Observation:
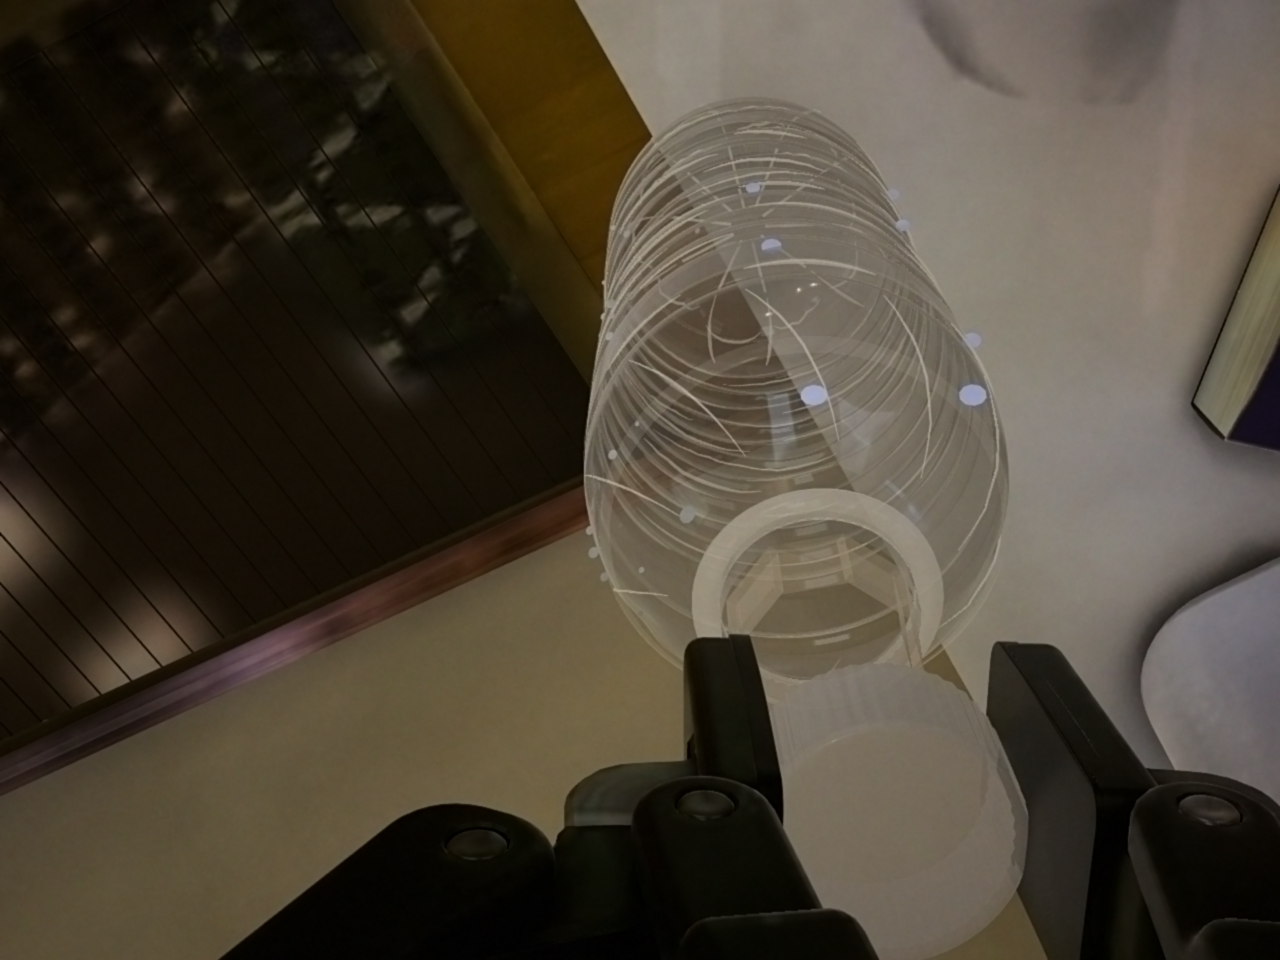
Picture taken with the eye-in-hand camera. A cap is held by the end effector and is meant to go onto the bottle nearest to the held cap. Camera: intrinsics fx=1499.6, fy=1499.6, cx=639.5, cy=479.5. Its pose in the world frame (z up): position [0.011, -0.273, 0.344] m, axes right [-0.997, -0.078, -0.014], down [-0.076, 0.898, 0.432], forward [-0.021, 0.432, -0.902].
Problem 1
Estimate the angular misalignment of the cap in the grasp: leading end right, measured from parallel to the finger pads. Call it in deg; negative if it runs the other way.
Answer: 1
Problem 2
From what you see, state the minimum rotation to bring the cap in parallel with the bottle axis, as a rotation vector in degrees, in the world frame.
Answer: [-8, 0, 0]
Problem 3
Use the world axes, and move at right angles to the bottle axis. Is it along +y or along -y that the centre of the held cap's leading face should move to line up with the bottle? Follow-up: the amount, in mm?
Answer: 3.8 mm -y
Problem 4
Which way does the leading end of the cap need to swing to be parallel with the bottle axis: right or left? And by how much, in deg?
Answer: 2° right
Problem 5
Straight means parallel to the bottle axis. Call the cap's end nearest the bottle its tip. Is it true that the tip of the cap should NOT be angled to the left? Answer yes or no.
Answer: yes
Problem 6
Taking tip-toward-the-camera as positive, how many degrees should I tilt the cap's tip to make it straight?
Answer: 7 degrees
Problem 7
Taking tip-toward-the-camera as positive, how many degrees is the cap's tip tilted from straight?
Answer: -7 degrees
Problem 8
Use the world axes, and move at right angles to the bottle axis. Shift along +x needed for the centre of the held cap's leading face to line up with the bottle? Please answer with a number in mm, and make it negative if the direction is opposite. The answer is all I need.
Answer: 3.5
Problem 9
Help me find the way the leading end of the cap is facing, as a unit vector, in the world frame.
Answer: [0.00, 0.13, -0.99]
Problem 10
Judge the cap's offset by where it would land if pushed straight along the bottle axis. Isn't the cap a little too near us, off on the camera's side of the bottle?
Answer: No
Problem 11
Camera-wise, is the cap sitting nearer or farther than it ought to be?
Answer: farther
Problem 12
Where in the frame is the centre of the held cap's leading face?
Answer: (871, 782)
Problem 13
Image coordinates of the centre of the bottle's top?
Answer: (827, 658)
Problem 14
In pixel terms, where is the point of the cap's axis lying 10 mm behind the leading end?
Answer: (885, 831)
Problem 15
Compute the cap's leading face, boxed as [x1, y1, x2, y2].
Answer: [738, 661, 1004, 897]
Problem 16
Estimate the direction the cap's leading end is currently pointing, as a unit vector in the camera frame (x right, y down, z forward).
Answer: [0.00, -0.31, 0.95]
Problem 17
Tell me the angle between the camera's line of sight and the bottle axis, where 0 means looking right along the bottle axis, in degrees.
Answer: 33
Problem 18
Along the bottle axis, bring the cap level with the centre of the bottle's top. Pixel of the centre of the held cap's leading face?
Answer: (852, 686)
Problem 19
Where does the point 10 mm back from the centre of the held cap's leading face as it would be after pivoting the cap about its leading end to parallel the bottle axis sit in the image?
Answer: (883, 841)
